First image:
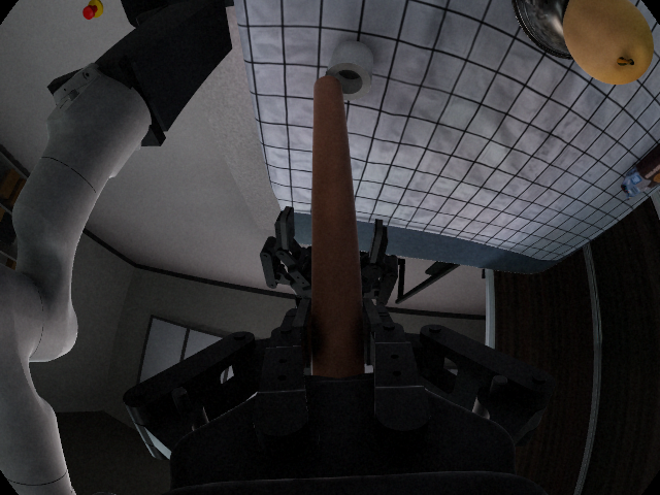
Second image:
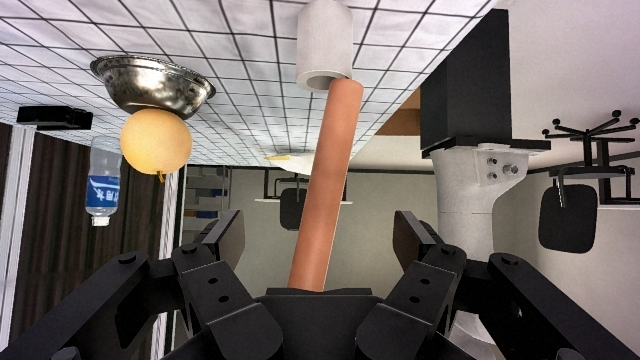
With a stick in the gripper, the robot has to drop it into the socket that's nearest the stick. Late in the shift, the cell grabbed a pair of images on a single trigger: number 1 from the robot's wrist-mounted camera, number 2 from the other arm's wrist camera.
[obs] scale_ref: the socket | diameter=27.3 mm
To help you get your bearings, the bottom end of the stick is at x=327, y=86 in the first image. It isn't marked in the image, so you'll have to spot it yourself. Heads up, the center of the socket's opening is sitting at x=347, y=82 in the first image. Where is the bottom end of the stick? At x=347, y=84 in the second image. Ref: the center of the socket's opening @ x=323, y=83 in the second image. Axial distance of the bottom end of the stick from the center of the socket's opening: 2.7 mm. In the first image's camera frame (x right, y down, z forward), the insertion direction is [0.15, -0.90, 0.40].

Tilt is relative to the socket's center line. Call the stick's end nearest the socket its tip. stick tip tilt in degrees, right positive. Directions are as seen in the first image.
-9
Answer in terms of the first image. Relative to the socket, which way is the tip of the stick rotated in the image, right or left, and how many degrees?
Left, 9 degrees
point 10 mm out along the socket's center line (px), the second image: x=323, y=95
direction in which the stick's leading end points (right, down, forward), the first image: [-0.02, -0.90, 0.43]
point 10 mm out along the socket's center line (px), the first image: x=346, y=87
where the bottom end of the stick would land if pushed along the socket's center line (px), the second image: x=347, y=81
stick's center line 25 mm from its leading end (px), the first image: x=328, y=100
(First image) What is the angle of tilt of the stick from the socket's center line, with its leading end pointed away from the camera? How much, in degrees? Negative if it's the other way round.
3
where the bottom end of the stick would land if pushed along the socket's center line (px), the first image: x=328, y=85
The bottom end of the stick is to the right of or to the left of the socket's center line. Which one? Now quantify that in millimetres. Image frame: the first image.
17 mm left
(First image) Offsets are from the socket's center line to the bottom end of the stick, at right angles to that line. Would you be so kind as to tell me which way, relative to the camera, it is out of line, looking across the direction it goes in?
Away from the camera
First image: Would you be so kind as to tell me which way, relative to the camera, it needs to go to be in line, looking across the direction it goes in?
Toward the camera
